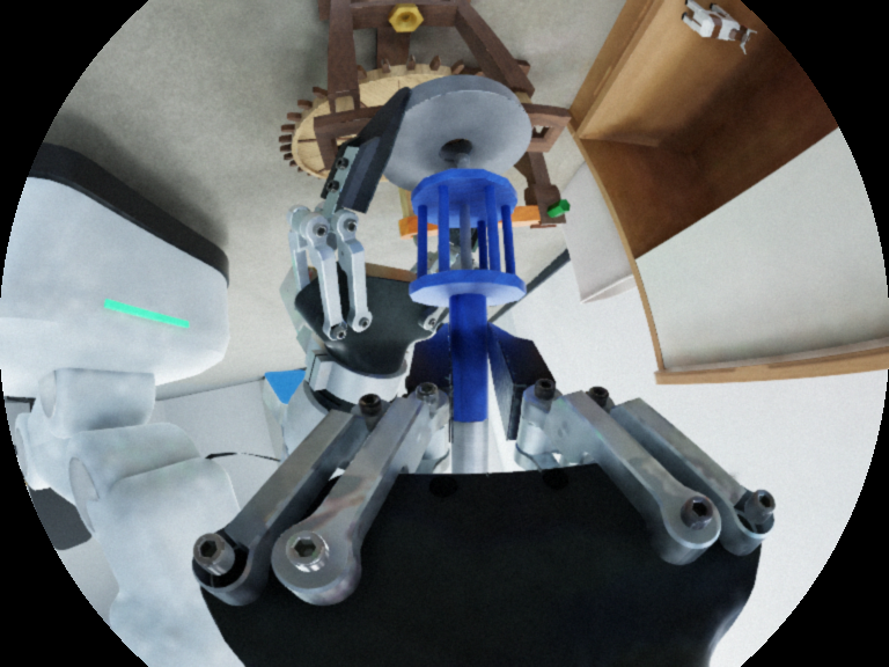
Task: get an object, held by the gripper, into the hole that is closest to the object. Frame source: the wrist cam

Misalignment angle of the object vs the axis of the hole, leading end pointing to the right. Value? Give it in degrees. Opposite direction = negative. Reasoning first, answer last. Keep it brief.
Leading end at (461, 154)
50 mm back along its center line: (465, 241)
If it were straight, that would be at (488, 237)
The difference has a component of 23.2 px to the left
At about 2.22 px/mm, that's 23.2 / 2.22 = 10.5 mm
Its back end leans asin(10.5 / 50) = 12° that way, so its leading end points to the right
=> +12

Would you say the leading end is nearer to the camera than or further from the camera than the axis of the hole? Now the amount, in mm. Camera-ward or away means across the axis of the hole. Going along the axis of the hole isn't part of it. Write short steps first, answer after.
Leading end at (461, 154), hole at (457, 150)
Gap along the axis ≈ 1.0 mm
Pushed straight in, it lands at (461, 152)
Its miss has a component of 3.4 px further from the camera
Scale that way ≈ 1.19 px/mm
Offset = 3.4 / 1.19 = 2.9 mm
=> 2.9 mm further

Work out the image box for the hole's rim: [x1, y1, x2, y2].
[440, 139, 473, 161]

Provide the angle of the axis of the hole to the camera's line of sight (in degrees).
50

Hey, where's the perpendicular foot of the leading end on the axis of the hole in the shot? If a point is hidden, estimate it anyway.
(457, 152)

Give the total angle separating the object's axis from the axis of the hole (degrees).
12
